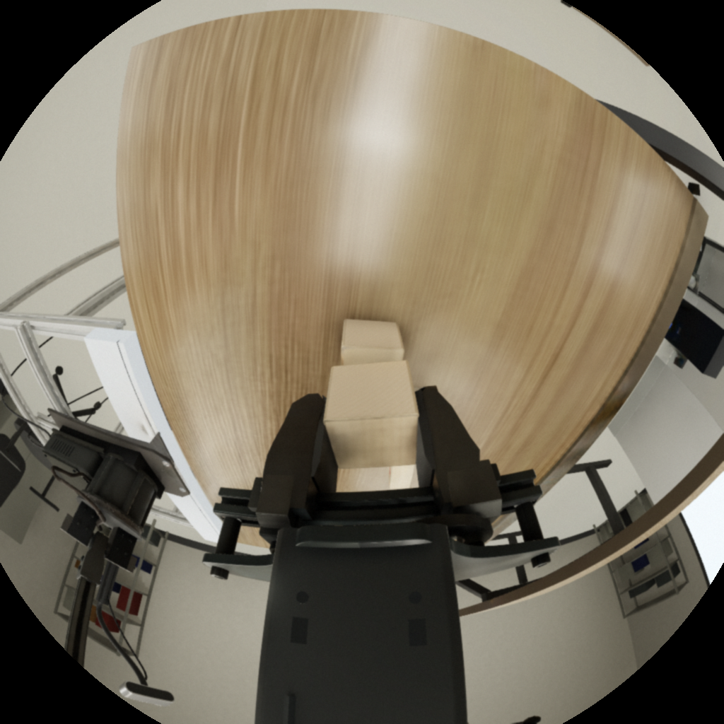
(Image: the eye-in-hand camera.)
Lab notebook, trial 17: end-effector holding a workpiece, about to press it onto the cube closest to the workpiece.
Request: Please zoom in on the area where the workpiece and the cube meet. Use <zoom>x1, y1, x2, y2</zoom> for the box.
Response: <zoom>250, 220, 500, 470</zoom>
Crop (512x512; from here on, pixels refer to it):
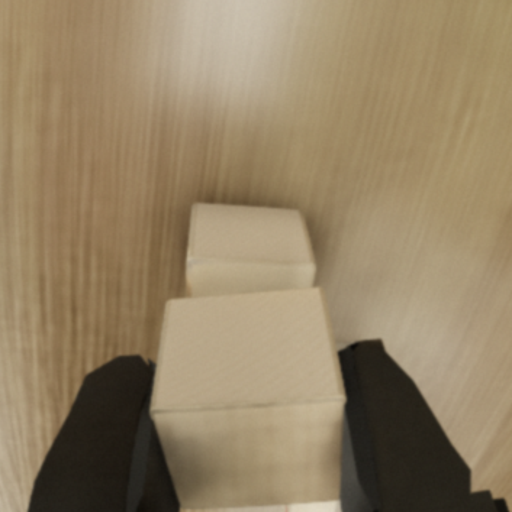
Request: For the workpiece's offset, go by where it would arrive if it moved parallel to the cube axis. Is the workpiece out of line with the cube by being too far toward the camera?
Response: Yes
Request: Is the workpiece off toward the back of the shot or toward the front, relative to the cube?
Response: Toward the front
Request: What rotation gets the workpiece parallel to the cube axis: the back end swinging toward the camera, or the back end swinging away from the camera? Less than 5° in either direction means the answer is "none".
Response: none
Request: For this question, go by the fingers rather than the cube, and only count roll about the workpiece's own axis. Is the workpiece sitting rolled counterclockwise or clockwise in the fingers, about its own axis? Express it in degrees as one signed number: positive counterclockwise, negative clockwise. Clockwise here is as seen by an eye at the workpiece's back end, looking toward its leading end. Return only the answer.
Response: -0.2
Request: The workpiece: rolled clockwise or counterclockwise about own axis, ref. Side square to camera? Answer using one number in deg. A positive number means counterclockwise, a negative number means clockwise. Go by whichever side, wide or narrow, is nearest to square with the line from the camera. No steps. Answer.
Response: 3.0
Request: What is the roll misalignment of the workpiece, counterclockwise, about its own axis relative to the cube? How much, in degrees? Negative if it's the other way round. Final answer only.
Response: 9.9
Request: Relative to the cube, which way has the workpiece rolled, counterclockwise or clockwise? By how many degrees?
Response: counterclockwise, 9.9°
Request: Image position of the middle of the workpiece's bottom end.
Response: [251, 350]
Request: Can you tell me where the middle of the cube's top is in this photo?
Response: [247, 311]
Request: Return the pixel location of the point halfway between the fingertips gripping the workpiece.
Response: [253, 395]
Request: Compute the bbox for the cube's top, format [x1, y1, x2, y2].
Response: [183, 258, 318, 356]
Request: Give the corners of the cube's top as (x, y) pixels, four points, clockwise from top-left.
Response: [186, 258], [318, 265], [301, 356], [183, 352]
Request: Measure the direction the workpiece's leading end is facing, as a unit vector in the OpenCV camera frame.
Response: [0.00, -0.58, 0.81]
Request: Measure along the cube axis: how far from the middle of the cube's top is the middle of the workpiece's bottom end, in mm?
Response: 25 mm
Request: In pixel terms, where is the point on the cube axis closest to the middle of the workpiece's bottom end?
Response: [251, 381]
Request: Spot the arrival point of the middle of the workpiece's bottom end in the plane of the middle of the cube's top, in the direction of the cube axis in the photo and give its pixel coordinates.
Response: [247, 281]
